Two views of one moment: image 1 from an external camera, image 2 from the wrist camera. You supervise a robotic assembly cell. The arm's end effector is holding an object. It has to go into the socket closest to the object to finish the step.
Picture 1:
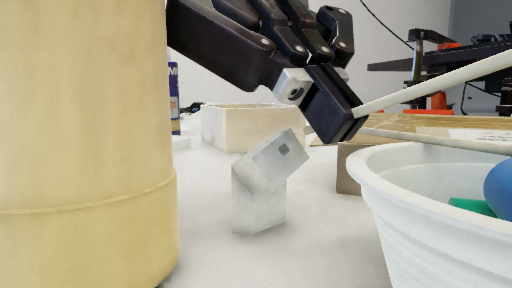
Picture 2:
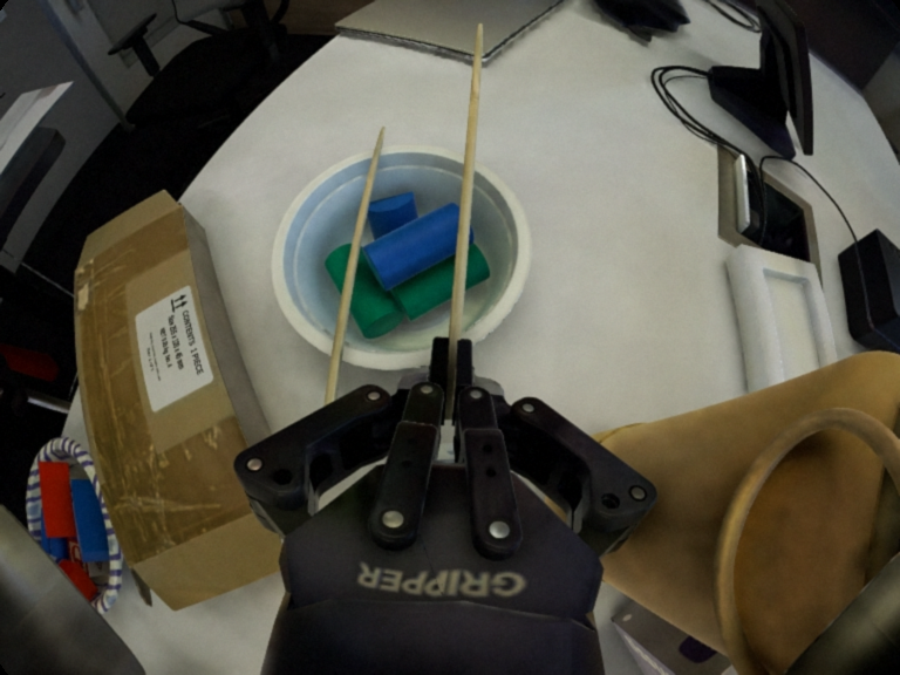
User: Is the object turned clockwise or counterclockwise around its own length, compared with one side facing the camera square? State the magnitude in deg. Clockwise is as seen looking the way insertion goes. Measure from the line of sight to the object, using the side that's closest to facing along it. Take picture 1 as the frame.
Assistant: Unclear from this view: somewhere between 5.0 degrees clockwise and 27.0 degrees counterclockwise. I'd look again from closer, or from another side.

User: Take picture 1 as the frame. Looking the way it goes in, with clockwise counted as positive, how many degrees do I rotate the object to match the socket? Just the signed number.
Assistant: -12.1

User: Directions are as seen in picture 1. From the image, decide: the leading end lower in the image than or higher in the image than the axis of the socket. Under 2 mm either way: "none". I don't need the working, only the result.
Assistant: Higher

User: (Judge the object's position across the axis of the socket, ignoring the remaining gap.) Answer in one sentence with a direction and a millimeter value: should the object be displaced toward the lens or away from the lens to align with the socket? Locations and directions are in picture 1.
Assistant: It should be displaced 5.8 mm toward the lens.

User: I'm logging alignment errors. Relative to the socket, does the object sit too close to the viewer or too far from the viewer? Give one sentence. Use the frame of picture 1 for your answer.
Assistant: It sits too far from the viewer.

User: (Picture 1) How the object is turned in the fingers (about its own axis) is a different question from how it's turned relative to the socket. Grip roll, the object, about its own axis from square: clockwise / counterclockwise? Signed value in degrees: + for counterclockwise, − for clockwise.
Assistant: +12.1

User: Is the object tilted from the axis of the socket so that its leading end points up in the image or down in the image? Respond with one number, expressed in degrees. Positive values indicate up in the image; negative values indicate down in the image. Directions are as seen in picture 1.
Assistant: +1.0
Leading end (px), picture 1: x=306, y=130
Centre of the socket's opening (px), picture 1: x=283, y=149
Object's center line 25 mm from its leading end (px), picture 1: x=338, y=119
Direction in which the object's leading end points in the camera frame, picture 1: [-0.49, 0.19, 0.85]
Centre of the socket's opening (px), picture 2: x=454, y=452
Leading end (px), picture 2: x=447, y=418
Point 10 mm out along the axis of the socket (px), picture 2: x=456, y=433
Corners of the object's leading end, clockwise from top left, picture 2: x=440, y=417, x=452, y=417, x=454, y=420, x=443, y=419
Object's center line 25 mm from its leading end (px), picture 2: x=452, y=364
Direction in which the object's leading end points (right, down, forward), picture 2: [-0.08, 1.00, 0.01]
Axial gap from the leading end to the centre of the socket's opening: 18.4 mm
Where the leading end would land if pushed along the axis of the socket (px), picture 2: x=444, y=456
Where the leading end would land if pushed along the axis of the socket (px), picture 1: x=287, y=137
